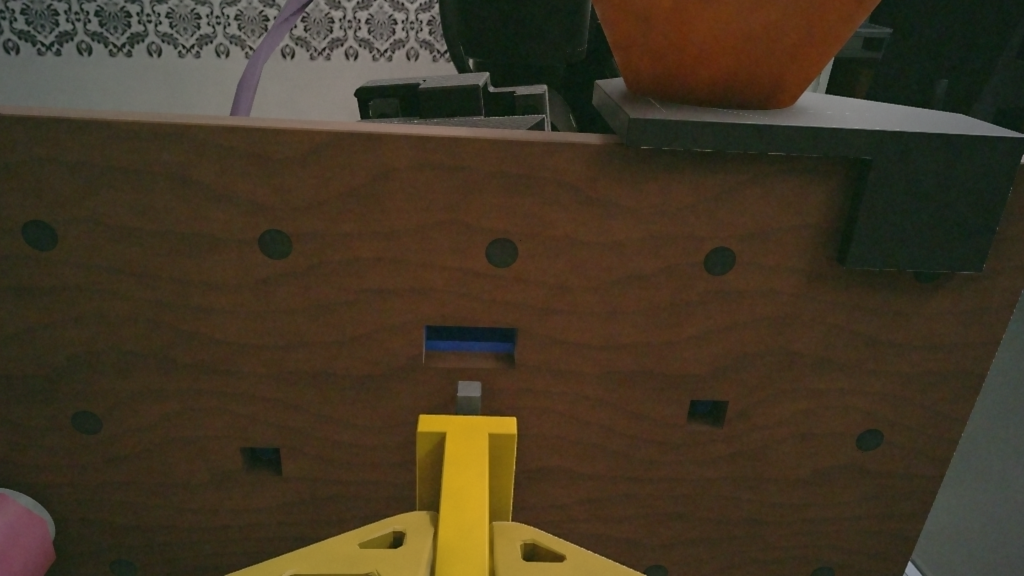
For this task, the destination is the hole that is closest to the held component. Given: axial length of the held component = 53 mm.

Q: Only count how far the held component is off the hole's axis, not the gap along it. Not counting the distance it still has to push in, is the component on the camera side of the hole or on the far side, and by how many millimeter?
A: On the far side, 2 mm.
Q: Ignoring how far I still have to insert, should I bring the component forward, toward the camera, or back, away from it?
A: I should bring it forward.
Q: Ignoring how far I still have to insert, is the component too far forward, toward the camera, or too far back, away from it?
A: It's too far back.
